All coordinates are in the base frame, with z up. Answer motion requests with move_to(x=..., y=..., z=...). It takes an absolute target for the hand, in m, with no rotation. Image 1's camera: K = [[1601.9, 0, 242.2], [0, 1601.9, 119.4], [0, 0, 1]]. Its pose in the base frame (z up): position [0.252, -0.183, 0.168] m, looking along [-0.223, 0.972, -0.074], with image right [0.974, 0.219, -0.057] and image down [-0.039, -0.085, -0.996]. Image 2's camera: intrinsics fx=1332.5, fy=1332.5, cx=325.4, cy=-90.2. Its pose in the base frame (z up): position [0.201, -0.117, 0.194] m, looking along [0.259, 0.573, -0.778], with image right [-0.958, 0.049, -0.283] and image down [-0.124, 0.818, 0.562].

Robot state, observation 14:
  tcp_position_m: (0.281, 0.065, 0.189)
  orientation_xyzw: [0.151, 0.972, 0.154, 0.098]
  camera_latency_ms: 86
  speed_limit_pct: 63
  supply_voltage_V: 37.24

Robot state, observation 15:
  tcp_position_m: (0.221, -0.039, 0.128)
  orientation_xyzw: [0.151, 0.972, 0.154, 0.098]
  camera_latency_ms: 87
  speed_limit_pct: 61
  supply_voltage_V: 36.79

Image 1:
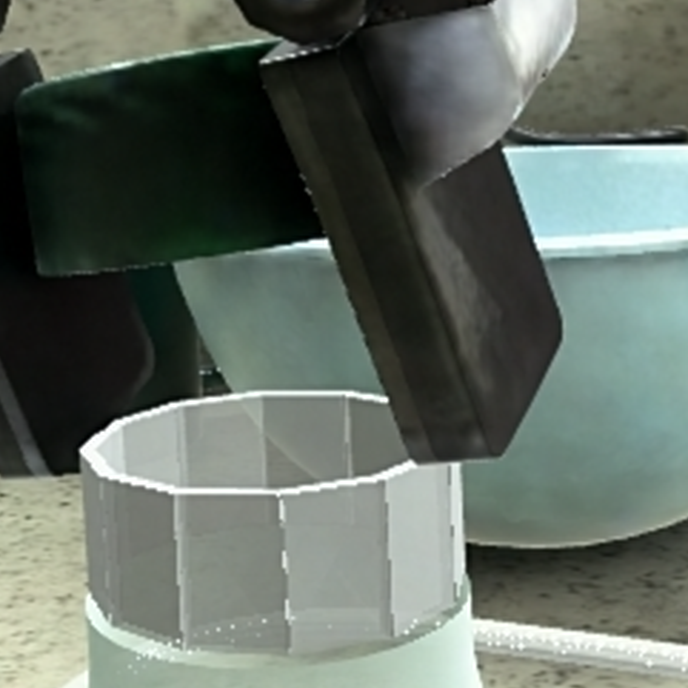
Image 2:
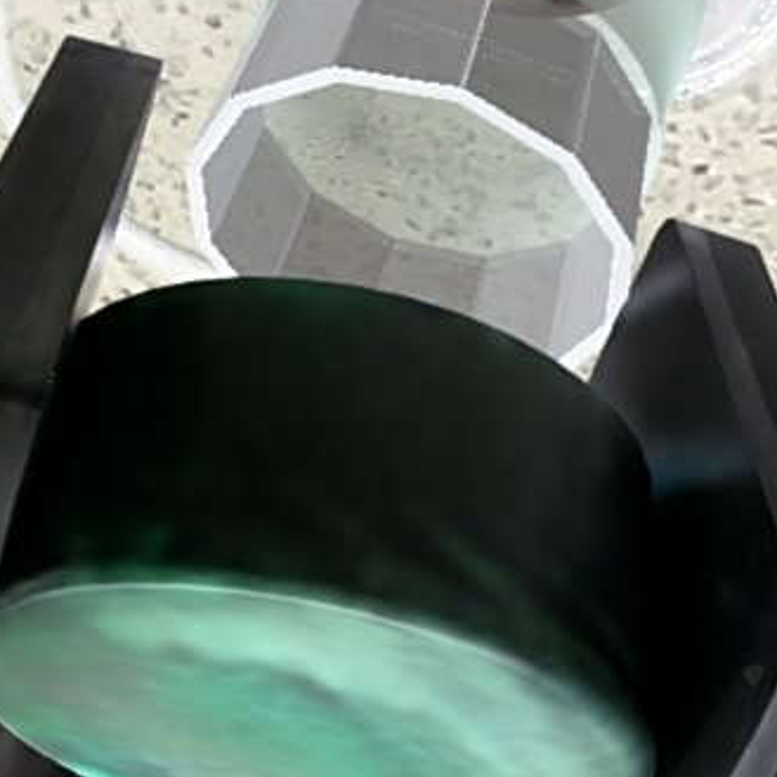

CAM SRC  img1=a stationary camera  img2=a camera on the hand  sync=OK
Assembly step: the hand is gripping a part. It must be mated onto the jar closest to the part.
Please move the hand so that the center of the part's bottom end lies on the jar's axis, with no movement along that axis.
move_to(x=0.221, y=-0.039, z=0.128)
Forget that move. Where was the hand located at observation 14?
(0.281, 0.065, 0.189)
